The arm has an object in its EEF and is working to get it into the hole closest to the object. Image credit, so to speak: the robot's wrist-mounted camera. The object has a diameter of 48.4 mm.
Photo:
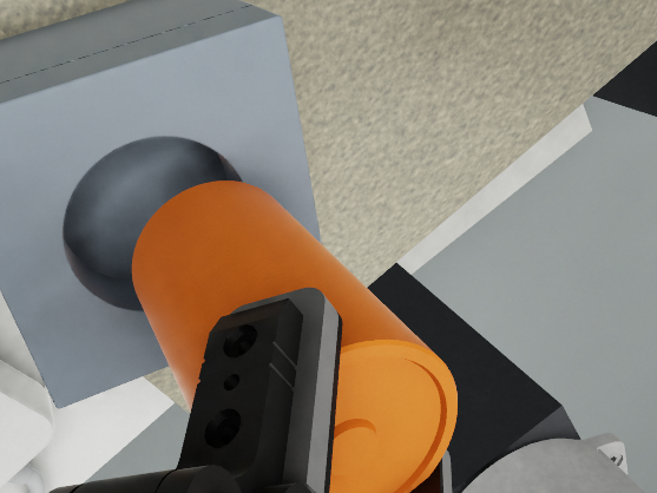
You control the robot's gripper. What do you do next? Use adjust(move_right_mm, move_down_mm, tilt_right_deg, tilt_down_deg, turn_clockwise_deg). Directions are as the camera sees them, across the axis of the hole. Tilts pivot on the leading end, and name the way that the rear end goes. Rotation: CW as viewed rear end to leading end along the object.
adjust(-14.8, -10.6, -1, 0, 0)

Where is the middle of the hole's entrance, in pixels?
(160, 229)

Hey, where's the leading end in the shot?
(214, 259)

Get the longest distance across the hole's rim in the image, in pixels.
191 px

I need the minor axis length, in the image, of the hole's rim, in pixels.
169 px

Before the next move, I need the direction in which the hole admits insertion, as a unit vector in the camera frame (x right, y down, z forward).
[-0.31, -0.44, 0.84]

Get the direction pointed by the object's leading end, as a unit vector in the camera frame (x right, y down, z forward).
[-0.33, -0.45, 0.83]

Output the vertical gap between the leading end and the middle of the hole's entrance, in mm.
2.5 mm

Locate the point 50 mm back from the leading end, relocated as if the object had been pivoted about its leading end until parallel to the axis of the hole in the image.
(280, 357)

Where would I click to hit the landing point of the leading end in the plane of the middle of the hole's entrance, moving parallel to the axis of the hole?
(211, 255)
